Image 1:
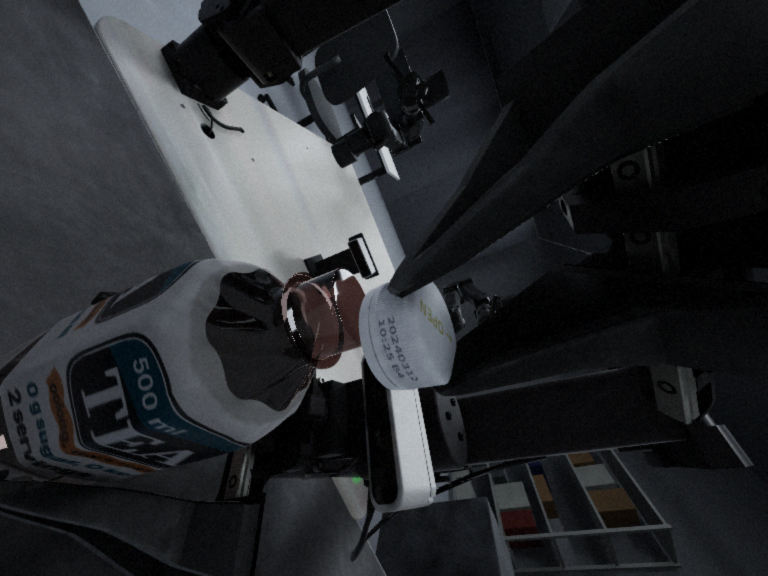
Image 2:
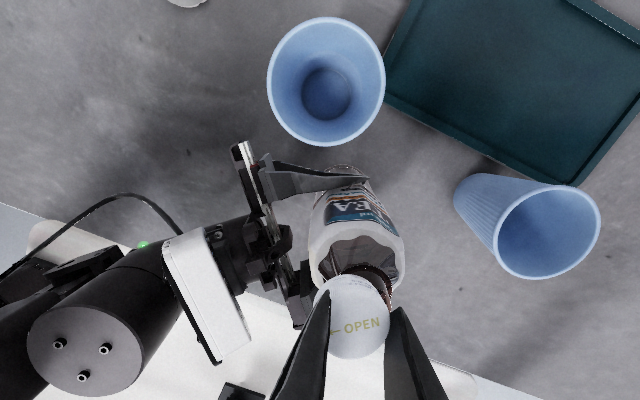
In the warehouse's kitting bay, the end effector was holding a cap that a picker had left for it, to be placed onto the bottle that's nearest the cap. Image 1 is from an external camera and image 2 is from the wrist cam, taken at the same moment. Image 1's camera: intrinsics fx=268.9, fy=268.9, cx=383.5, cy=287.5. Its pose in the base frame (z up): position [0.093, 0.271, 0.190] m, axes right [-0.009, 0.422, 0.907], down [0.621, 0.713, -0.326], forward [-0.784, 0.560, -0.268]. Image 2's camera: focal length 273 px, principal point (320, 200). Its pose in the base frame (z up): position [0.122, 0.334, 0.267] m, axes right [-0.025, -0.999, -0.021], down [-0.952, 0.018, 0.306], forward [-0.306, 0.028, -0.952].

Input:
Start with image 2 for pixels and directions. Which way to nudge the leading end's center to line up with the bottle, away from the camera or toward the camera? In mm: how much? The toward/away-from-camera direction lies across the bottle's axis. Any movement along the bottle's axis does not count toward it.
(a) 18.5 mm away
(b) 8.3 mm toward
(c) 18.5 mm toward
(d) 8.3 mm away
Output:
d
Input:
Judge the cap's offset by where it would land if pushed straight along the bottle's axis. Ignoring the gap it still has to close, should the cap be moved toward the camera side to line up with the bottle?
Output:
No
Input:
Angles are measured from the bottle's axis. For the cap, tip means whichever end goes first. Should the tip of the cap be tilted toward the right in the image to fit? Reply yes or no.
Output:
yes
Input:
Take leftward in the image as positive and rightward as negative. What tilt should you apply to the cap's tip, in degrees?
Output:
-8°
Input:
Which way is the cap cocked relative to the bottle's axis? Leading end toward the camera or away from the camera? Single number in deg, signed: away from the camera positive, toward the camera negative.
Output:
9
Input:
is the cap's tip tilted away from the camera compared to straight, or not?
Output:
yes
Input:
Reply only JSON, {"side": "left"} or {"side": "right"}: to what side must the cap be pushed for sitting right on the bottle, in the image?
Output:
{"side": "right"}
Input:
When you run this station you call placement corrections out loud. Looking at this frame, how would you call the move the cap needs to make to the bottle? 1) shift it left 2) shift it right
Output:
2
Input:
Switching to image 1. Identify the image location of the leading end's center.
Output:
(389, 336)
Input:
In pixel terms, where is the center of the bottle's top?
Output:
(355, 305)
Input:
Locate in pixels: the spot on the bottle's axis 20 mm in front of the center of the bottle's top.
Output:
(417, 283)
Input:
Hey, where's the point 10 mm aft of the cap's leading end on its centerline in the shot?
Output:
(420, 329)
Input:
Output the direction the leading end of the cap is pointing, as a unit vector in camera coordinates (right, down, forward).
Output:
[-0.84, 0.29, 0.47]
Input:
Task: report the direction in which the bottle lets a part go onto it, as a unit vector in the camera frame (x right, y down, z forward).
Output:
[-0.91, 0.33, 0.27]
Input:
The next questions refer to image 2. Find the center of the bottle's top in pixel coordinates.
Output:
(365, 308)
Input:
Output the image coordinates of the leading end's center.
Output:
(346, 306)
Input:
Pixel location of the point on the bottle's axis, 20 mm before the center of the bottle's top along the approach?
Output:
(372, 342)
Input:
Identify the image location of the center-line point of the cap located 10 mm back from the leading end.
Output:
(351, 318)
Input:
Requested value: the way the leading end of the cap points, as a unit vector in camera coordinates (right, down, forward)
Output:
[-0.09, -0.12, 0.99]
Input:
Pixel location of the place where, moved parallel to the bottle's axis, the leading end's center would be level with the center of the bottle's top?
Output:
(345, 296)
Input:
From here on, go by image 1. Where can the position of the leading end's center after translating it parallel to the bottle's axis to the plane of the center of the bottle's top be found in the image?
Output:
(368, 343)
